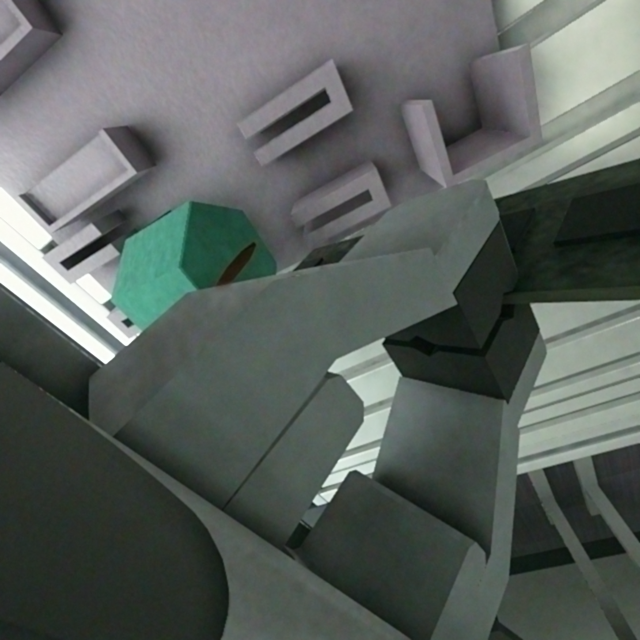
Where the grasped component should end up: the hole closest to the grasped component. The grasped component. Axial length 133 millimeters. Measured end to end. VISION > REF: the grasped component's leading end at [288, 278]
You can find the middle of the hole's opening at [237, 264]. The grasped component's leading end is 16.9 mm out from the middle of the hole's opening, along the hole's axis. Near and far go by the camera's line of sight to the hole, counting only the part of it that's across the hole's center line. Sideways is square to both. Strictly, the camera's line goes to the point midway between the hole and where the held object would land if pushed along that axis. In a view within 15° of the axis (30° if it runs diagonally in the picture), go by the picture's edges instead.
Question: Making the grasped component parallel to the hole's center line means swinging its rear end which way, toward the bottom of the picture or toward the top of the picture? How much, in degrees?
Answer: 4° up

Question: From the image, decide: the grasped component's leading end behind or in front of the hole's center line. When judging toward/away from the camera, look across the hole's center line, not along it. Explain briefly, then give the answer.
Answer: Leading end at [288, 278], hole at [237, 264]
Gap along the axis ≈ 16.9 mm
Pushed straight in, it lands at [251, 291]
Its miss has a component of 1.8 px away from the viewer
Scale that way ≈ 1.74 px/mm
Offset = 1.8 / 1.74 = 1.0 mm
Final answer: Behind

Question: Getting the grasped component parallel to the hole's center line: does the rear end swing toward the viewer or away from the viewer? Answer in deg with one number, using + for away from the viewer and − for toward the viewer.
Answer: 26
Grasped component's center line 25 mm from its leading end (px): [335, 269]
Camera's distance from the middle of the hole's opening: 12.1 cm
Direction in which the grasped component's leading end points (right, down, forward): [-0.61, -0.01, 0.79]
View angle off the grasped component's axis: 33°
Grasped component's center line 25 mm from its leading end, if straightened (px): [353, 254]
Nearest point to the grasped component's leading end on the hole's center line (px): [274, 248]
